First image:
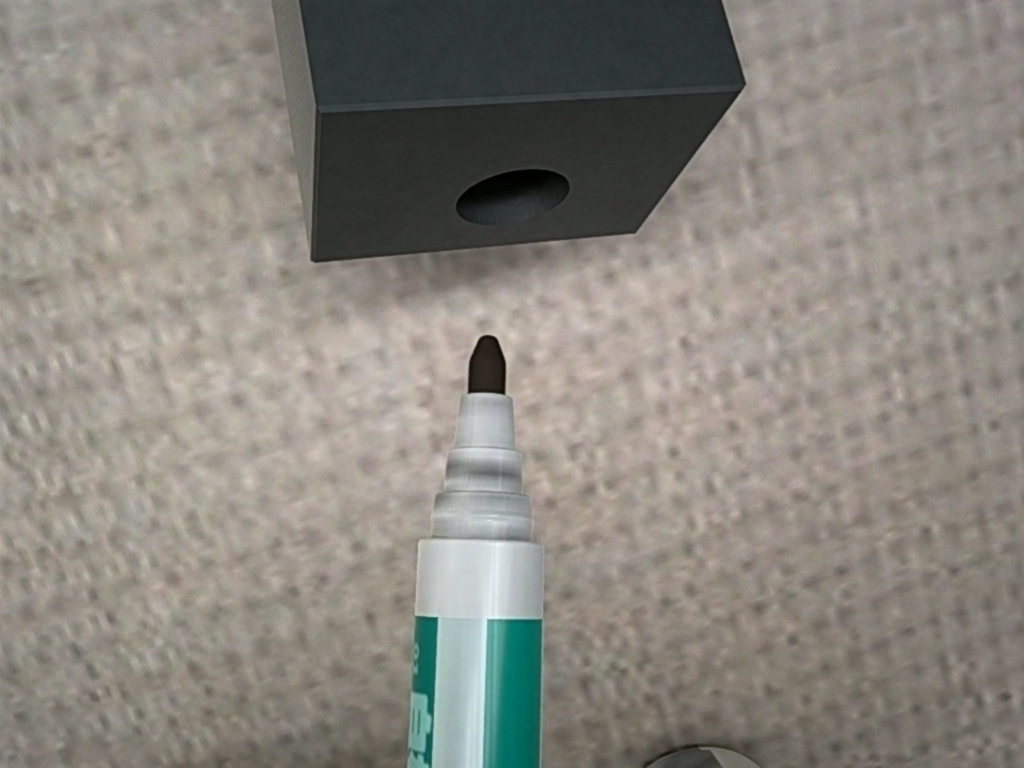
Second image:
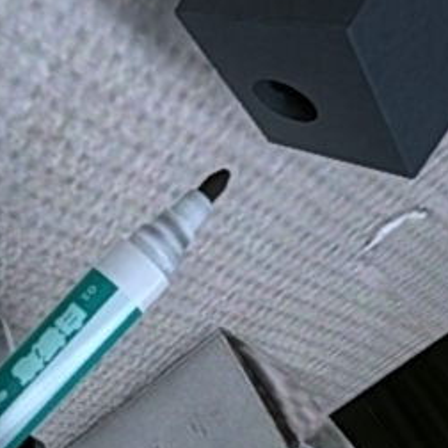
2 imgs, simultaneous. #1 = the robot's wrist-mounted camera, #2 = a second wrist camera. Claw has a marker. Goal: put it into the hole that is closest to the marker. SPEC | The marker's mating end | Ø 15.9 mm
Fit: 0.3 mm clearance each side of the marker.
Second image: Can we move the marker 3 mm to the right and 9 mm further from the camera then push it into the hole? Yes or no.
No. Swing the marker's back end 12 deg to the right and 6 deg further from the camera, pivoting on its leading end. Then make that move, and push it straight in.
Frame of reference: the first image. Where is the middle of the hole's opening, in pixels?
[513, 198]
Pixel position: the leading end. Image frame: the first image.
[488, 336]
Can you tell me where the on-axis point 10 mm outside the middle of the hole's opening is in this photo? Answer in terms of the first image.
[526, 263]
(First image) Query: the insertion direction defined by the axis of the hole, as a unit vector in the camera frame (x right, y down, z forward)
[-0.19, -0.95, 0.26]
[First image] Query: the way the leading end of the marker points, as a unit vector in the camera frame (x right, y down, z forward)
[0.03, -0.98, 0.21]
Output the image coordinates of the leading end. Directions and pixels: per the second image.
[227, 171]
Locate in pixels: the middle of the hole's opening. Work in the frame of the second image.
[284, 101]
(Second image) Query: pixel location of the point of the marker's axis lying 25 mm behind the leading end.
[149, 255]
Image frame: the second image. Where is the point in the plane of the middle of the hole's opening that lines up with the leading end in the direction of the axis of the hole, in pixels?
[282, 81]
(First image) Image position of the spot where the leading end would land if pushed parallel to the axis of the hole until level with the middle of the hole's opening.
[459, 191]
